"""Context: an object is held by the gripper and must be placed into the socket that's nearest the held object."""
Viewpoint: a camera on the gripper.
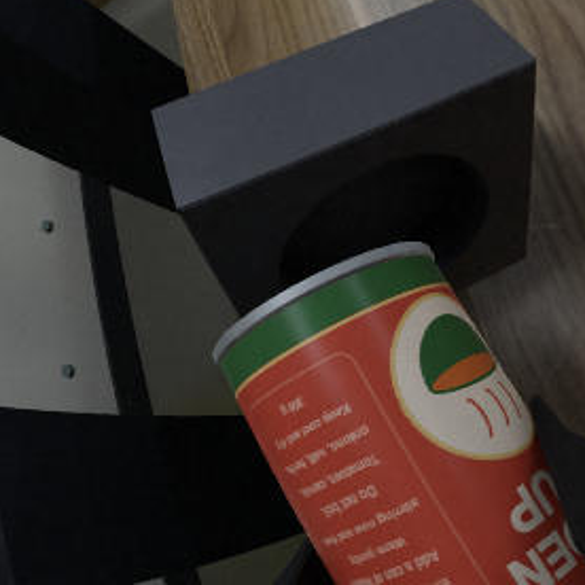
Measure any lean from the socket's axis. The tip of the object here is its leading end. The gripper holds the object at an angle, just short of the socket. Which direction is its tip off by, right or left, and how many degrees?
Left, 2 degrees

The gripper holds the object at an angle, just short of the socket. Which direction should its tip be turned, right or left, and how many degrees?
Right, 2 degrees

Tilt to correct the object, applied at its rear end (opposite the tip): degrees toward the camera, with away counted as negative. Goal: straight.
18°

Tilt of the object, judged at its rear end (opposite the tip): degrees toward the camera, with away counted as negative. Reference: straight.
-18°

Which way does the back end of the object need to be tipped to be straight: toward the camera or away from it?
The back end needs to be tipped toward the camera.

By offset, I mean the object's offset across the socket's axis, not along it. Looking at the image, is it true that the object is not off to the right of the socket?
Yes
